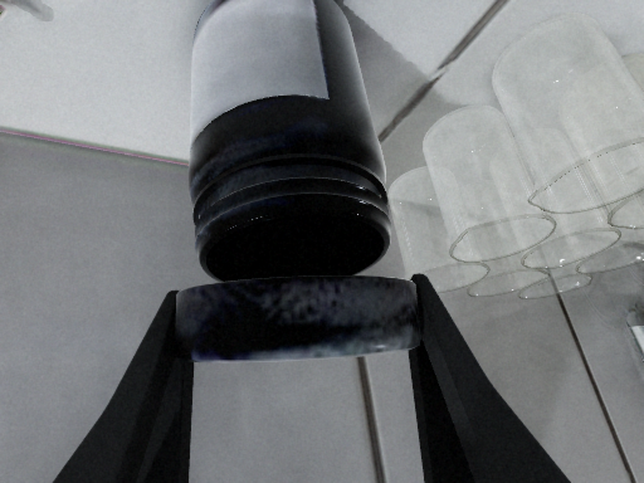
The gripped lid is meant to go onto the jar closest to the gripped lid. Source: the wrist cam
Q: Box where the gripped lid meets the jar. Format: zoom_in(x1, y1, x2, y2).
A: zoom_in(90, 90, 450, 450)
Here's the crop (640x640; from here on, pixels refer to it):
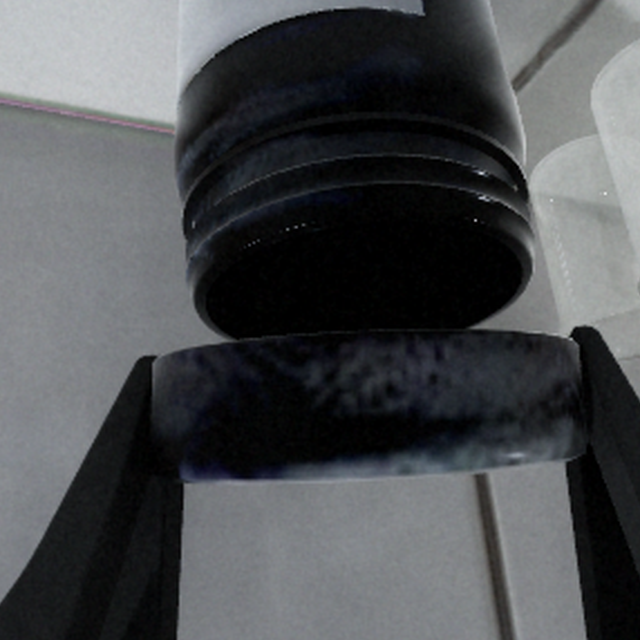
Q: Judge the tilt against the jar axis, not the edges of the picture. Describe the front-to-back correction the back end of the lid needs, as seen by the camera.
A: Leaning toward the camera
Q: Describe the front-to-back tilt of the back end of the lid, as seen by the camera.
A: Leaning away from the camera
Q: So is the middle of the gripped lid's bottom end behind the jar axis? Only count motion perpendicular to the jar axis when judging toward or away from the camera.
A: no
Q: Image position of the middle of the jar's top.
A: [367, 300]
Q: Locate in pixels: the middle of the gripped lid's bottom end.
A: [369, 356]
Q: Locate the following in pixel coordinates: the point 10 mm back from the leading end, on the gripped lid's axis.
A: [371, 420]
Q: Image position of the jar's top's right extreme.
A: [533, 282]
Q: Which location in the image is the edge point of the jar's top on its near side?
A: [359, 214]
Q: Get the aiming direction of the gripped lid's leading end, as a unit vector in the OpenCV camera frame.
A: [-0.05, -0.98, 0.21]
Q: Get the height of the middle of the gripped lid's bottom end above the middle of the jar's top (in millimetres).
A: 11.2
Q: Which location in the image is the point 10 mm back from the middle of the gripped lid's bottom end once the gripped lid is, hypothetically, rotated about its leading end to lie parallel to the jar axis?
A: [375, 417]
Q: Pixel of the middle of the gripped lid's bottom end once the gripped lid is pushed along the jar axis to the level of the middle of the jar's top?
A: [362, 292]
